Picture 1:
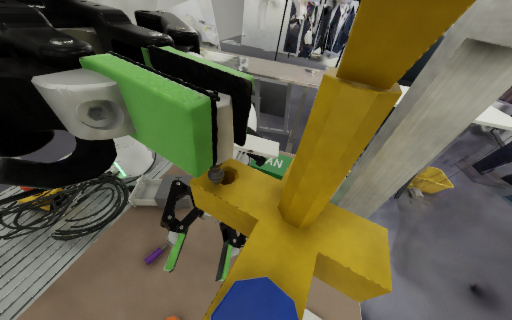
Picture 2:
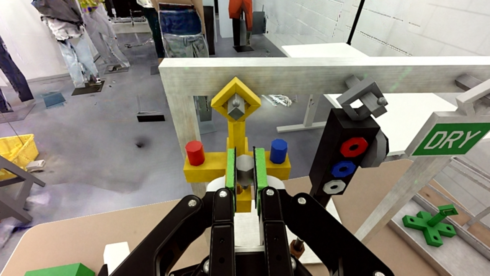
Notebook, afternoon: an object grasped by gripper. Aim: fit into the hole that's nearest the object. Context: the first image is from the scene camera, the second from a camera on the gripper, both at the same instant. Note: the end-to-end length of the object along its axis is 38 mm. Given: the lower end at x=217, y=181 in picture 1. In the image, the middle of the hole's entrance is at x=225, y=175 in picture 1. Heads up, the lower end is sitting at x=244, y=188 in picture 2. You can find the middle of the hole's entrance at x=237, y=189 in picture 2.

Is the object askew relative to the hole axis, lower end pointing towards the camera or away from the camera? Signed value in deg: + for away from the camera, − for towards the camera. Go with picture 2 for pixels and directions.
4
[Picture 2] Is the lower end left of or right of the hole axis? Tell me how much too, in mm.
right, 6.3 mm
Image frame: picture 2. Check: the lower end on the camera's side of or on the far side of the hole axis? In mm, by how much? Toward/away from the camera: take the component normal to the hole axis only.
camera's side, 0.2 mm
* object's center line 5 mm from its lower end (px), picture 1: x=215, y=174
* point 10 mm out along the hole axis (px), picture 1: x=225, y=160
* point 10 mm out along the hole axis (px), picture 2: x=237, y=182
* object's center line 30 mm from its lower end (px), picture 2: x=244, y=168
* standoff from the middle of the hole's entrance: 1.4 mm
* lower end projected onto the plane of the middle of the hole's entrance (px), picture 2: x=244, y=189
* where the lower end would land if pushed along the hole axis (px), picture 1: x=217, y=183
